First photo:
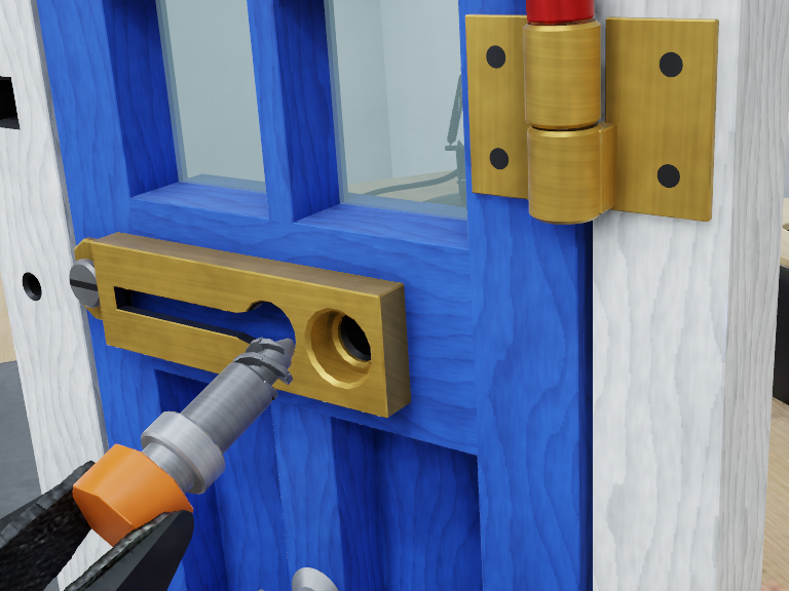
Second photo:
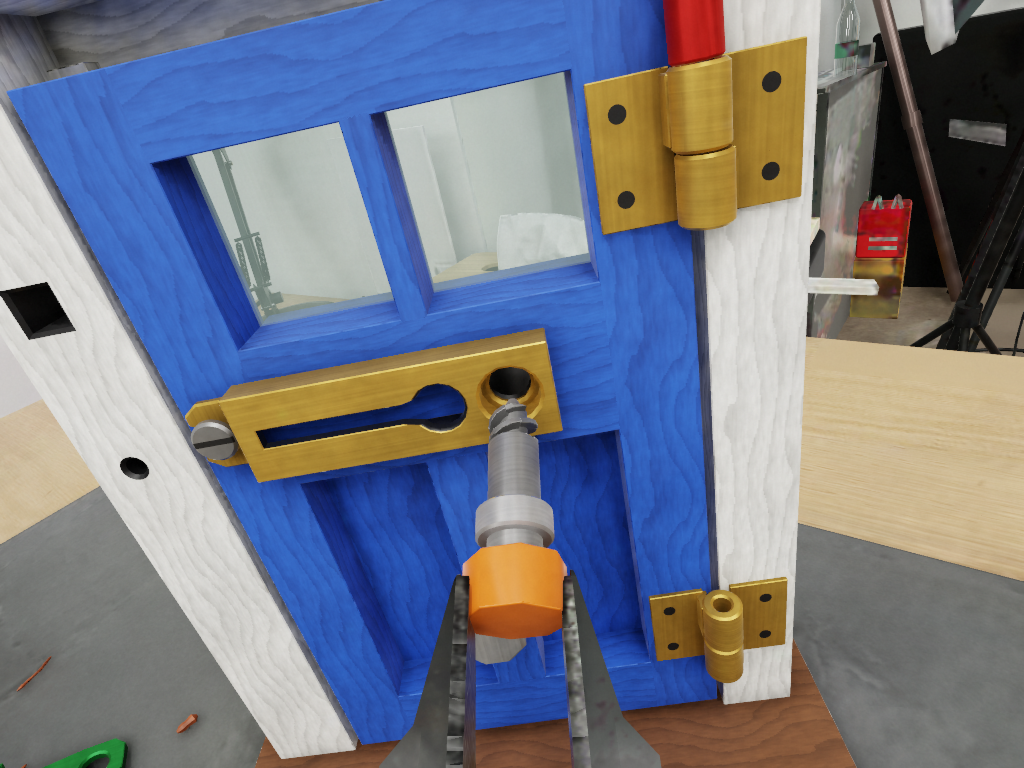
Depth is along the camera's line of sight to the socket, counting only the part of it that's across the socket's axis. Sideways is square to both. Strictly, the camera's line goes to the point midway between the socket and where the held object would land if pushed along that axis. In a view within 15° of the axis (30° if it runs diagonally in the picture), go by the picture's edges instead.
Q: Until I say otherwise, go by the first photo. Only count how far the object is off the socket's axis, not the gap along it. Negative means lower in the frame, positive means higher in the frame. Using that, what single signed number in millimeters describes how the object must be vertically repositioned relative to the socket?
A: -6 mm
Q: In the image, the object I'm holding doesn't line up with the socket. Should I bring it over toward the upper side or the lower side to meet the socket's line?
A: lower
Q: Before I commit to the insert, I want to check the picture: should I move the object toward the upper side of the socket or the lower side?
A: Move it toward the lower side in the picture.
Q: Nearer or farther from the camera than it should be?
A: nearer
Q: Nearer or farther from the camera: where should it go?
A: farther
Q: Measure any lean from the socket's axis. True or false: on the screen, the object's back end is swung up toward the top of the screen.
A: False
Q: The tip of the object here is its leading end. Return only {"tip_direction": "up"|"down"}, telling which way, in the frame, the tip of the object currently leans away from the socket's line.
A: {"tip_direction": "up"}
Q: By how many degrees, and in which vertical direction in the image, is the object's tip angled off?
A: 16° up
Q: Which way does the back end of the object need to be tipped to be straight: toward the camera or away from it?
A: The back end needs to be tipped toward the camera.
